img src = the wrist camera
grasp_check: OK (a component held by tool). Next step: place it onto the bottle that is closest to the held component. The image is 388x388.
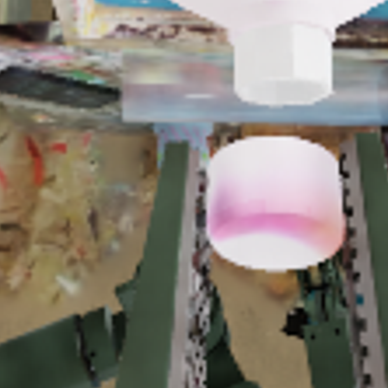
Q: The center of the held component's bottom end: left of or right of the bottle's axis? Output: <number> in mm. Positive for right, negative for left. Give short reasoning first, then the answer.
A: Leading end at [274, 173], bottle at [283, 91]
Gap along the axis ≈ 19.3 mm
Pushed straight on, it lands at [272, 84]
Its miss has a component of 10.9 px left
Scale that way ≈ 4.5 px/mm
Offset = 10.9 / 4.5 = 2.4 mm
Answer: -2.4
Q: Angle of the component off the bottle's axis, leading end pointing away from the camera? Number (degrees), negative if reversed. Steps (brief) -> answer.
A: If it were straight, the component would be seen about 79° from end-on
It's seen about 58° from end-on
Its tail end leans 79 - 58 = 21° towards the camera, so its leading end points away from the camera
Answer: 21
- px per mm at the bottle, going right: 4.4
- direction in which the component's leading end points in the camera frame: [0.00, -0.73, 0.69]
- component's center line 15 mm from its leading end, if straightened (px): [275, 247]
